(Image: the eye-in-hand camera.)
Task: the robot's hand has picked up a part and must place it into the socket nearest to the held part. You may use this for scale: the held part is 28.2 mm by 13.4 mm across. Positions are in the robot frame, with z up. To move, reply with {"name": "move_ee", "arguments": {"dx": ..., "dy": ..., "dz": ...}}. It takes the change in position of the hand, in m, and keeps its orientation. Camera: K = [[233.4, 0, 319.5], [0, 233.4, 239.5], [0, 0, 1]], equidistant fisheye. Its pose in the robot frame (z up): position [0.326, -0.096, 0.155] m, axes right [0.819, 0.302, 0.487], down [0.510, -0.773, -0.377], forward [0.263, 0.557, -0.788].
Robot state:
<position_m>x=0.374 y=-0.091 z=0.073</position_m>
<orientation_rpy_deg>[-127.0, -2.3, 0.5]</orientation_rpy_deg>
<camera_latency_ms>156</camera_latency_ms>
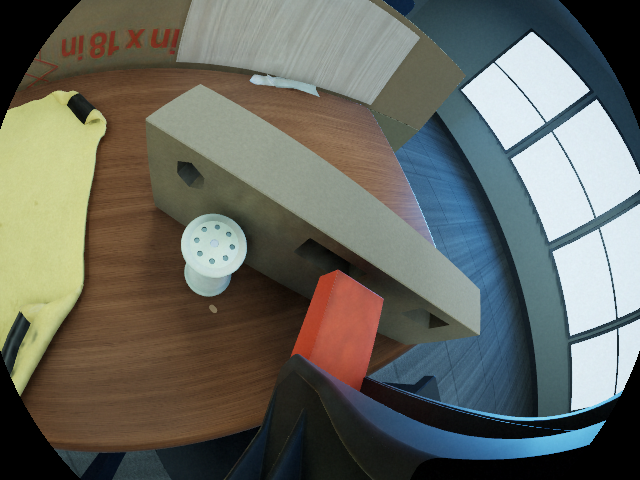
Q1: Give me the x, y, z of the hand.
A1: x=0.374 y=-0.091 z=0.073
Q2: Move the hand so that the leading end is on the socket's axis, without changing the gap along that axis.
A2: {"name": "move_ee", "arguments": {"dx": -0.011, "dy": 0.000, "dz": -0.007}}
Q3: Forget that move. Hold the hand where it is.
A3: {"name": "move_ee", "arguments": {"dx": 0.000, "dy": 0.000, "dz": 0.000}}
